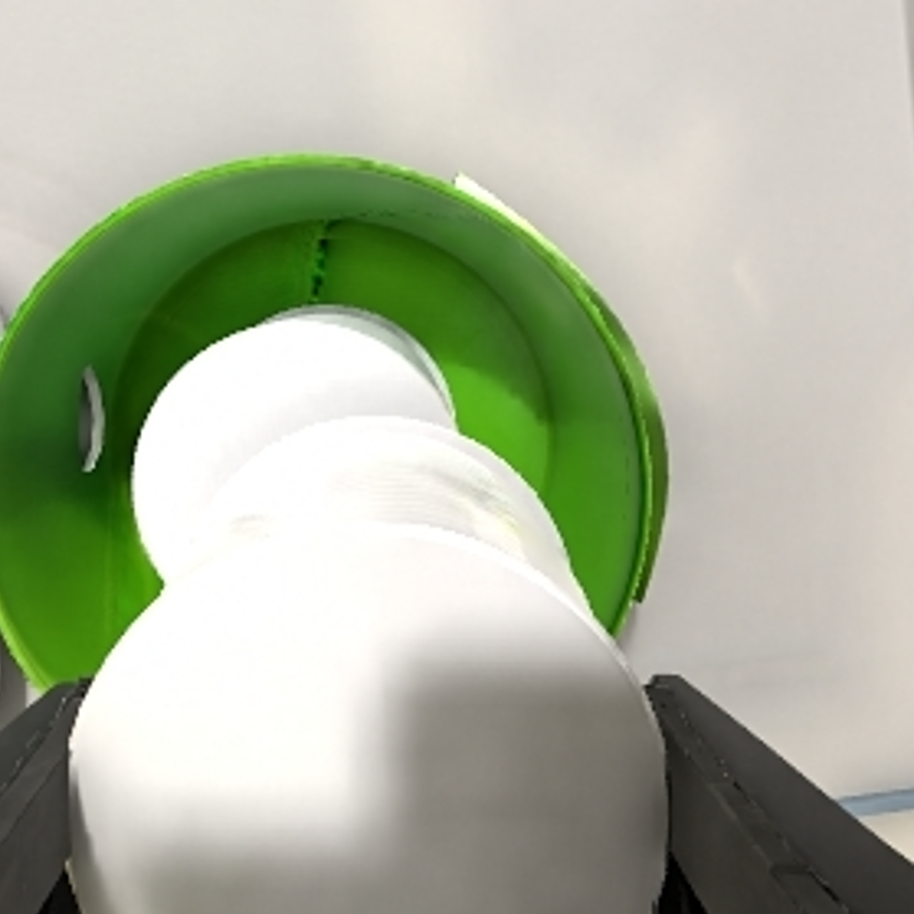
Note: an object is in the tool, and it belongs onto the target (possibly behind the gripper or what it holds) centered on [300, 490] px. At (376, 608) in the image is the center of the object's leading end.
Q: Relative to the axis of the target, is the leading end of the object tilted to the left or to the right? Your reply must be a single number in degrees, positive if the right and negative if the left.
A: -1

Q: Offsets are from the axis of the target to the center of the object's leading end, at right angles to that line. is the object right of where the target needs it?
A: yes

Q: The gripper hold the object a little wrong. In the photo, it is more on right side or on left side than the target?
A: Right side

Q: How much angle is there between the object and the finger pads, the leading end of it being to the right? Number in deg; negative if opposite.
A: 1

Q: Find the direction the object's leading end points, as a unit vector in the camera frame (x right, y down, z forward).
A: [0.00, -0.13, 0.99]

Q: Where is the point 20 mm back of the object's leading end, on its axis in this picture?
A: (373, 680)

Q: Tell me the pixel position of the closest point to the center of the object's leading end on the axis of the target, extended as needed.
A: (281, 532)

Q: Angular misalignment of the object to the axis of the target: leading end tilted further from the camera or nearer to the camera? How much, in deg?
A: 1° nearer

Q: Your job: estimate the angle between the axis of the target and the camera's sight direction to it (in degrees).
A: 15

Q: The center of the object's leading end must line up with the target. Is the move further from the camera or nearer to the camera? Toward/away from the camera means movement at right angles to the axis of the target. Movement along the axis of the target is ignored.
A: nearer

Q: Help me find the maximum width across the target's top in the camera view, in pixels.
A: 339

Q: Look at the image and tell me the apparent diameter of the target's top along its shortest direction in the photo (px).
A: 329

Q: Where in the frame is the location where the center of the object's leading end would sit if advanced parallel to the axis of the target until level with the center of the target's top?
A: (381, 555)
